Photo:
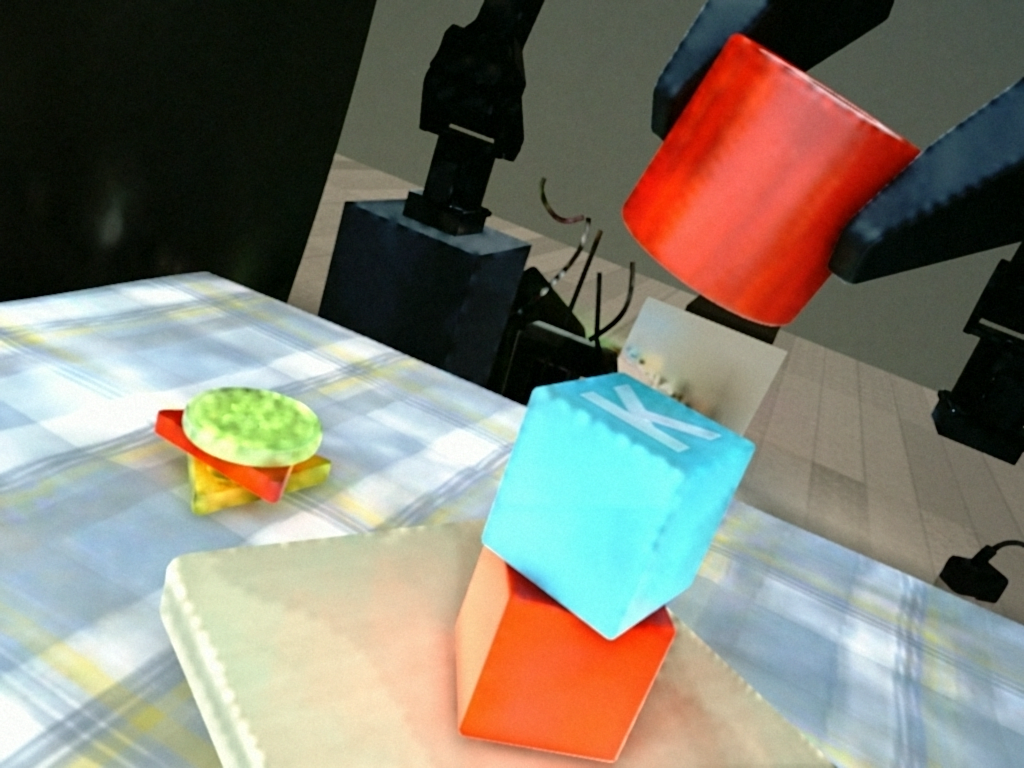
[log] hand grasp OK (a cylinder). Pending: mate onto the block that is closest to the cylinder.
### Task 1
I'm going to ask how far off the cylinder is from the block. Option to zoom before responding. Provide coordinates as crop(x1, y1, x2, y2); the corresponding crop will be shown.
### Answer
crop(340, 0, 960, 620)
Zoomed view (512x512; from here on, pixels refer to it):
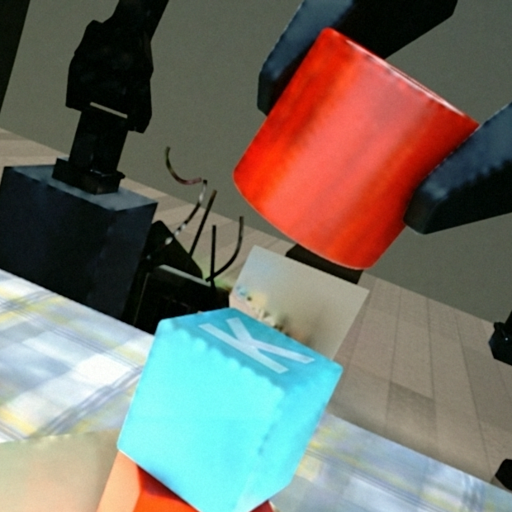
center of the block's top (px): (255, 343)
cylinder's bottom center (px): (302, 218)
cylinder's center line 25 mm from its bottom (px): (391, 95)
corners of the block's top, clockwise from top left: (157, 318), (233, 305), (346, 367), (284, 394)
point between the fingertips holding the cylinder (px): (342, 162)
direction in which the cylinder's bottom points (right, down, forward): [-0.47, 0.74, 0.48]
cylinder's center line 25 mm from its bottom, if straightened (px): (358, 79)
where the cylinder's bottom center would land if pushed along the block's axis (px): (249, 346)
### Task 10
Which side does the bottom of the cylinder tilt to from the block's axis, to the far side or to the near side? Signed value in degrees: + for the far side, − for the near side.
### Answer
7
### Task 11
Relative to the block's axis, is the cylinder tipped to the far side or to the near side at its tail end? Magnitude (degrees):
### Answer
near side, 7°
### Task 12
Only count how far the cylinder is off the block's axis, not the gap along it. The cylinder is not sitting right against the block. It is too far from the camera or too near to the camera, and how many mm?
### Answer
Too near to the camera, by 3.0 mm.
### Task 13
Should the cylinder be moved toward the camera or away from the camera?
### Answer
away from the camera
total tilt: 15°
